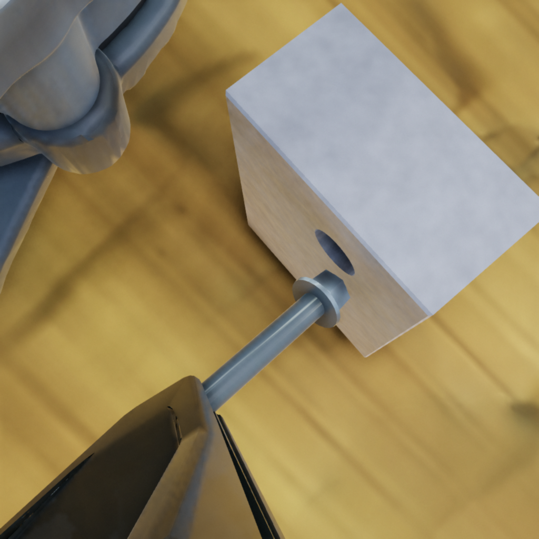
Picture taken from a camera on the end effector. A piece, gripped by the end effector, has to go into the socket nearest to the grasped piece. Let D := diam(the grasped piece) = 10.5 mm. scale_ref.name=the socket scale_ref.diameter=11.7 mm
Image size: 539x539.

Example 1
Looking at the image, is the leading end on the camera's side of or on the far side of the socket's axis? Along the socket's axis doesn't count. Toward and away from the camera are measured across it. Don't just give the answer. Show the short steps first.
Leading end at (335, 285), socket at (334, 252)
Gap along the axis ≈ 5.9 mm
Pushed straight in, it lands at (360, 264)
Its miss has a component of 11.6 px towards the camera
Scale that way ≈ 1.32 px/mm
Offset = 11.6 / 1.32 = 8.8 mm
Answer: Camera's side

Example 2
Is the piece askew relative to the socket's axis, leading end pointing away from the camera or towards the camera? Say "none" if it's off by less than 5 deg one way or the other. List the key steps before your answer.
If it were straight, the piece would be seen about 78° from end-on
It's seen about 58° from end-on
Its tail end leans 78 - 58 = 20° towards the camera, so its leading end points away from the camera
Answer: Away

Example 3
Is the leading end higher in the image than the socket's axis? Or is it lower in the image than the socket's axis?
Lower

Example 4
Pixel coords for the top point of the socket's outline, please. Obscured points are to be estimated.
(315, 229)

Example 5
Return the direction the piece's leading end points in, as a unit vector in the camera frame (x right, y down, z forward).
[0.69, -0.55, 0.47]

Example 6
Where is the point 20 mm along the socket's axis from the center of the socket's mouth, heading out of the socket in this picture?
(256, 317)

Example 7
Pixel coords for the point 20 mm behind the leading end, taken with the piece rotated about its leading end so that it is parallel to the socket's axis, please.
(250, 356)

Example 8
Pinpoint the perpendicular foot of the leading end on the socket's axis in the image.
(312, 271)
